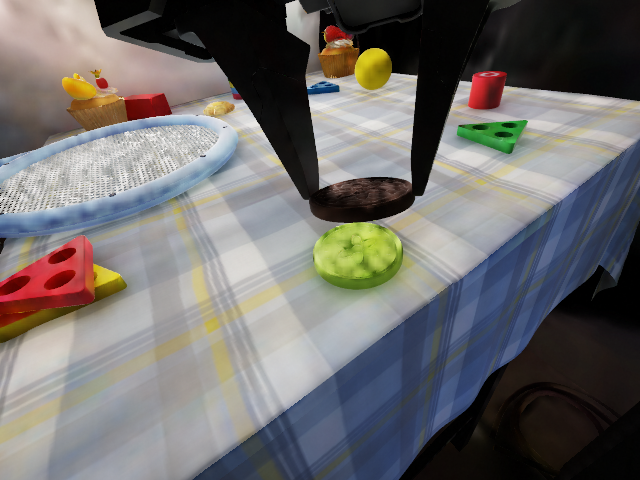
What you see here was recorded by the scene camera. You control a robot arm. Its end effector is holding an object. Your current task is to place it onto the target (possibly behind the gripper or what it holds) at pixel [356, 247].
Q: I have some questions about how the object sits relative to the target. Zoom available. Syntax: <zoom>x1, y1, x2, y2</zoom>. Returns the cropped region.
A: <zoom>260, 120, 440, 300</zoom>
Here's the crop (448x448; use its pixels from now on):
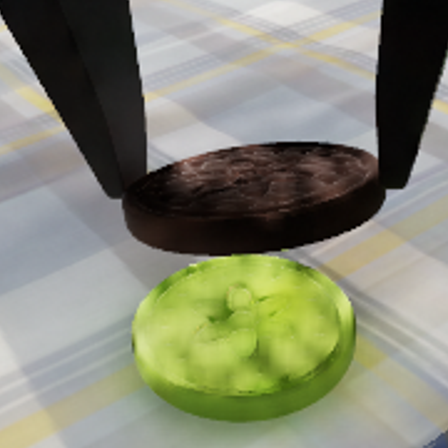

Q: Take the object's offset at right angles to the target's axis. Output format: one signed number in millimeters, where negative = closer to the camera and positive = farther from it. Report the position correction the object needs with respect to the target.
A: 3

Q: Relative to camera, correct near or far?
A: Far

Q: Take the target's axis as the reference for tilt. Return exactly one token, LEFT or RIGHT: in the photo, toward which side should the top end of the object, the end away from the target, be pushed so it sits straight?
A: RIGHT

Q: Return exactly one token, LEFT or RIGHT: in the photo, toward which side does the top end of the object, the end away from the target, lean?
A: LEFT

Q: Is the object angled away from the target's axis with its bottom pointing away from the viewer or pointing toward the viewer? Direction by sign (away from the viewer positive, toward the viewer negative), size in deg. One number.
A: -12

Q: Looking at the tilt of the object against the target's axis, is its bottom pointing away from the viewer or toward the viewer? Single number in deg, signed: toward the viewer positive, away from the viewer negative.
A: 12
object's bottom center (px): [251, 211]
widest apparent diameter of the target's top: 226 px
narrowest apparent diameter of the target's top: 146 px
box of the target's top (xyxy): [131, 252, 356, 399]
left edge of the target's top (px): [129, 321]
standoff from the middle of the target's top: 26 mm
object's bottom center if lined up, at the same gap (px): [235, 203]
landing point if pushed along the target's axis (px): [255, 325]
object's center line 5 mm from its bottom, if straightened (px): [250, 185]
